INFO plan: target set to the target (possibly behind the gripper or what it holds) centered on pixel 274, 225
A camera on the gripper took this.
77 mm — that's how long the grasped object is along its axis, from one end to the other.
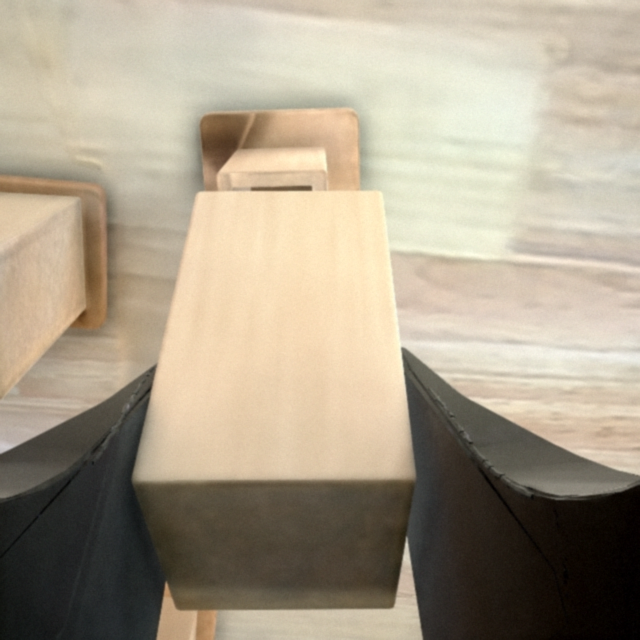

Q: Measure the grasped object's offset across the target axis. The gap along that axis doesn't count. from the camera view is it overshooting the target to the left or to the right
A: to the right
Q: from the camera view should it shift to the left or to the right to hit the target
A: to the left
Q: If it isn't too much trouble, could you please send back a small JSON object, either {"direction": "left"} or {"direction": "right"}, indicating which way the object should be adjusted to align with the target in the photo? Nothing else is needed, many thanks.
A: {"direction": "left"}
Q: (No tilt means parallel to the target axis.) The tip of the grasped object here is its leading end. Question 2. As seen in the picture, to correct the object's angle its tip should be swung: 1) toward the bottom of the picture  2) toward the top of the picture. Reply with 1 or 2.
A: 1
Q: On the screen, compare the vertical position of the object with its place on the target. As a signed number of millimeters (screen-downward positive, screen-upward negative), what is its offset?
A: +2.7 mm
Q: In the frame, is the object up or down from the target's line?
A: It's down from the line in the frame.
